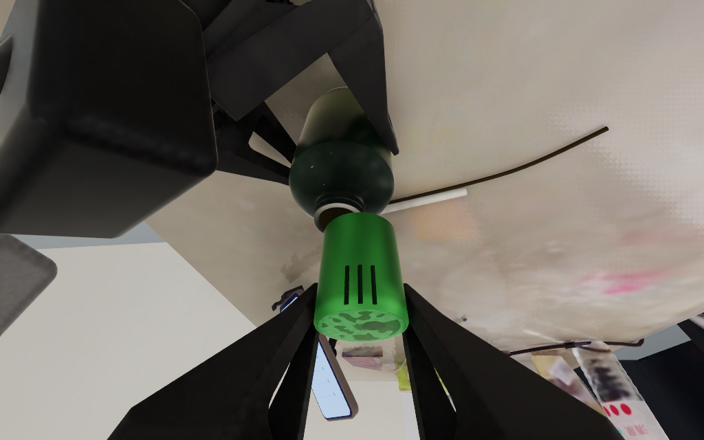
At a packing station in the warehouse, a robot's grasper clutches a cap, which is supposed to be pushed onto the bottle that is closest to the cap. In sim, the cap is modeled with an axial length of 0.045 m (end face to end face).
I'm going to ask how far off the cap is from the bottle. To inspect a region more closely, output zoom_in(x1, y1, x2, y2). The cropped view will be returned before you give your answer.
zoom_in(260, 130, 480, 350)
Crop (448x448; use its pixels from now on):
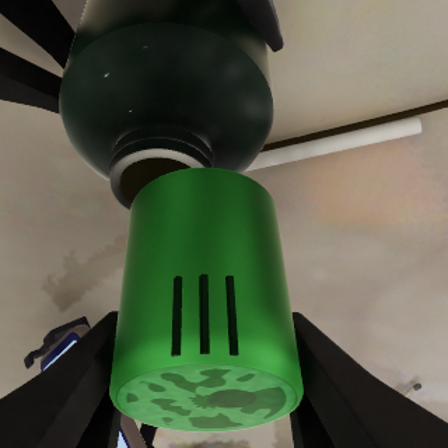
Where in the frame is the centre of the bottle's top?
(160, 189)
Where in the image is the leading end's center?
(202, 217)
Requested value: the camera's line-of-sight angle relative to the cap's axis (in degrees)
50
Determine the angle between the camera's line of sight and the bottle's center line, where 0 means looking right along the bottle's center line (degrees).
48
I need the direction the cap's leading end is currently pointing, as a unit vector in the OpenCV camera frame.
[0.01, -0.72, 0.69]
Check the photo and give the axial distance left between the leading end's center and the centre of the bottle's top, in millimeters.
3
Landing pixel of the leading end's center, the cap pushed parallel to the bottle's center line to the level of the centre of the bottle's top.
(203, 207)
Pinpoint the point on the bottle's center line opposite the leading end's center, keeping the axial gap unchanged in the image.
(159, 199)
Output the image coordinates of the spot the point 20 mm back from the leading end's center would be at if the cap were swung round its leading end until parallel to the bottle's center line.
(202, 287)
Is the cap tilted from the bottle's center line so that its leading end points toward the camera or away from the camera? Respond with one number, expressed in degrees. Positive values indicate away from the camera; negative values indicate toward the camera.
1
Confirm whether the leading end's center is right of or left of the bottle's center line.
Right
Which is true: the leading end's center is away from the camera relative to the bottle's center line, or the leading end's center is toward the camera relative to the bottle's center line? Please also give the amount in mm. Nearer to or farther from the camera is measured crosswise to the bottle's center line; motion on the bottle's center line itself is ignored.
6 mm away
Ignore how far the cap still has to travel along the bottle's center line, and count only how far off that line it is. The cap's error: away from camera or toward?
Away from the camera.
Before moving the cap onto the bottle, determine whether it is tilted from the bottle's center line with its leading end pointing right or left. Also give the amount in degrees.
1 degree left
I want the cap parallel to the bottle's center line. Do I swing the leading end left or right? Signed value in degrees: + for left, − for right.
-1
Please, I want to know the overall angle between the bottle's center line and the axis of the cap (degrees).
1
